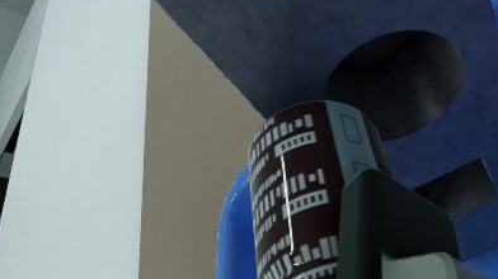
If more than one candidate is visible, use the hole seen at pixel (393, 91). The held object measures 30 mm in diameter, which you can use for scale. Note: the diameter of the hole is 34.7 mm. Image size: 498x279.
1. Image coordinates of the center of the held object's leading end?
(314, 149)
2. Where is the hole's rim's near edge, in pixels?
(379, 36)
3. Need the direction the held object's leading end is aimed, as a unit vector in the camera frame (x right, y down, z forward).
[-0.16, -0.70, 0.70]
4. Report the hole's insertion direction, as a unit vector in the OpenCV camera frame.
[-0.22, -0.73, 0.64]
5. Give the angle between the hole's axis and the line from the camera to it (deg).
46°
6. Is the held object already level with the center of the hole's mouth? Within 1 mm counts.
no
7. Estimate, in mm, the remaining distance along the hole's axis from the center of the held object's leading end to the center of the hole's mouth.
10 mm
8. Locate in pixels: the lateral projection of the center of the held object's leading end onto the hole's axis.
(406, 119)
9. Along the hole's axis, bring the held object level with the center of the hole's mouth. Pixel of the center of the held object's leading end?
(306, 119)
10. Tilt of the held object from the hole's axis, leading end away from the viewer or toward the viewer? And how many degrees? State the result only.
away, 5°
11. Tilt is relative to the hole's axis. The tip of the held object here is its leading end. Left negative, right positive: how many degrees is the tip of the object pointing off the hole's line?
2°
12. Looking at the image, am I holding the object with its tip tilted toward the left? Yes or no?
No
